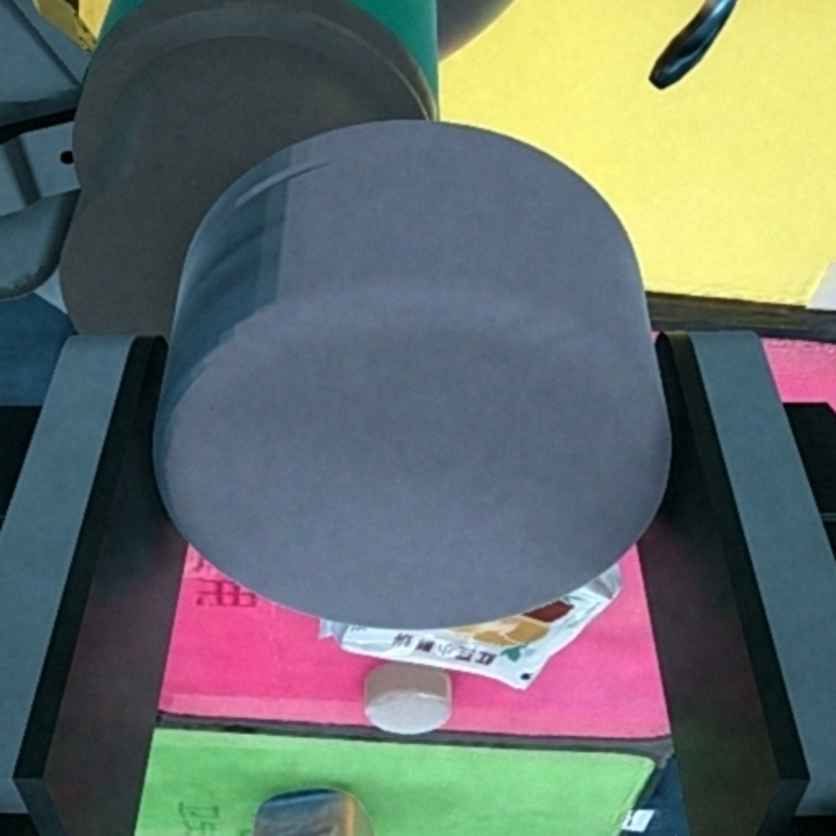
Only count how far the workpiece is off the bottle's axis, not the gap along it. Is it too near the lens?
Yes
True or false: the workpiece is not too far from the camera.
True
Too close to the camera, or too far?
Too close.
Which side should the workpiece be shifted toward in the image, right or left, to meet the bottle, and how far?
Left, 15.5 mm
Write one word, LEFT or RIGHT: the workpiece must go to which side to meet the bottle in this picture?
LEFT
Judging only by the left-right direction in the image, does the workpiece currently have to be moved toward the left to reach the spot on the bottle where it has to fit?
Yes
